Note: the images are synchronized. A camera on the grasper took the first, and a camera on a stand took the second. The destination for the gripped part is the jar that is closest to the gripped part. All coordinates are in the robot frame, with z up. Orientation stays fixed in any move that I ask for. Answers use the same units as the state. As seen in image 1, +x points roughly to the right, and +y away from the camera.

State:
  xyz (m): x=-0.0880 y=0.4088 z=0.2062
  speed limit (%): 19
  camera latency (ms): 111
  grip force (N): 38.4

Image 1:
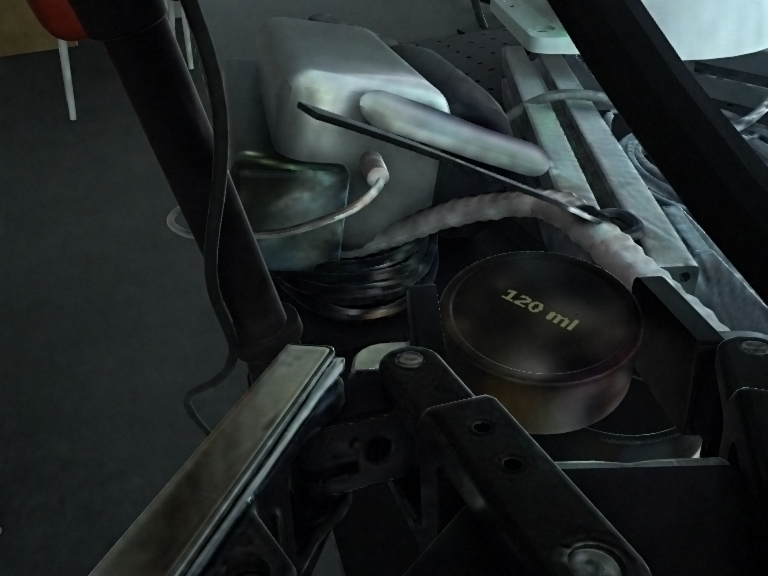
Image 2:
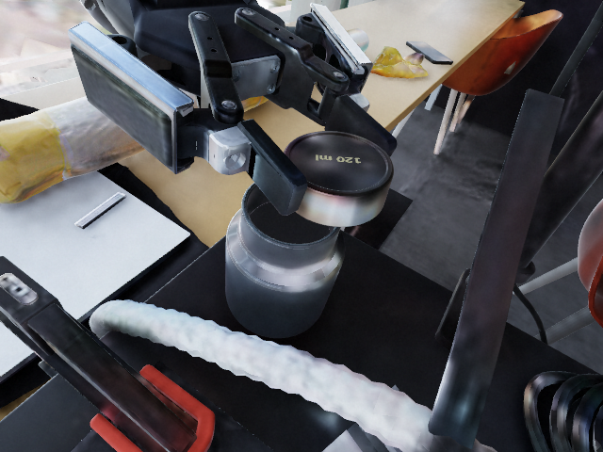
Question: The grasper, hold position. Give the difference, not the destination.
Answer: x=0.0000 y=0.0000 z=0.0000
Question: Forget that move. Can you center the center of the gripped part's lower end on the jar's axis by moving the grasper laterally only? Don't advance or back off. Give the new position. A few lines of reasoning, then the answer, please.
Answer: Now at x=-0.0880 y=0.4088 z=0.2062
Move by x=0.0204 y=-0.0013 z=0.0000
x: -0.0880 + 0.0204 = -0.0676
y: 0.4088 - 0.0013 = 0.4075
z: 0.2062 + 0.0000 = 0.2062
Answer: x=-0.0676 y=0.4075 z=0.2062
